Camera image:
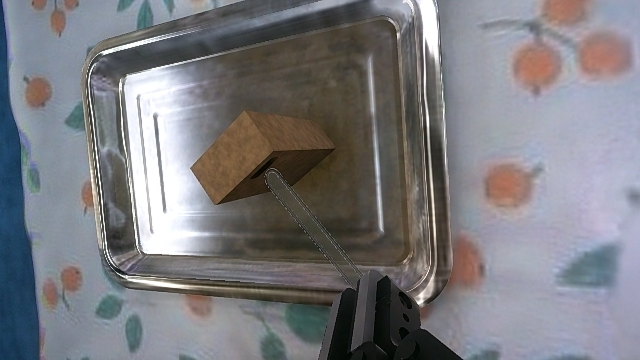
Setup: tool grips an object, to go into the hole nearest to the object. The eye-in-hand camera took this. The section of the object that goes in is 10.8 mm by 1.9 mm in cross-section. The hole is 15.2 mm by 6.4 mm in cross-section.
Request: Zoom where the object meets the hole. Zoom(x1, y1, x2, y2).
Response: zoom(220, 160, 340, 280)
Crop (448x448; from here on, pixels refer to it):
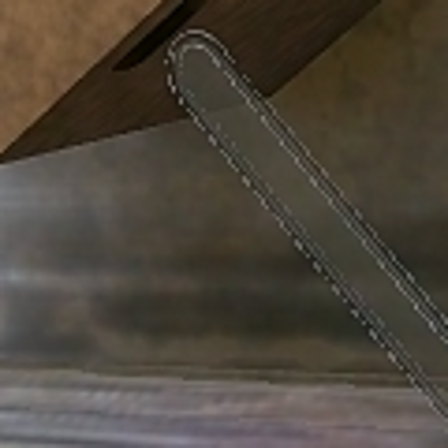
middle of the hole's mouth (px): (164, 30)
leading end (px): (174, 42)
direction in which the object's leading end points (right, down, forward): [-0.65, -0.75, 0.13]
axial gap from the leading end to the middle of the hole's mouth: 1.8 mm
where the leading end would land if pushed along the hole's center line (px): (165, 29)
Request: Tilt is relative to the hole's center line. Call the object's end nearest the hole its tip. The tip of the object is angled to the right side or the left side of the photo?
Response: It is angled to the left side.
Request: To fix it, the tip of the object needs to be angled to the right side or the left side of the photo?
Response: It needs to be angled to the right side.
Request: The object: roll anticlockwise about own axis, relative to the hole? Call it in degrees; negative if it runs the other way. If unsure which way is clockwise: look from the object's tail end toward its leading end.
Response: 24
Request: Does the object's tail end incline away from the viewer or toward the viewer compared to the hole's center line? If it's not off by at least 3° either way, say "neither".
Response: neither
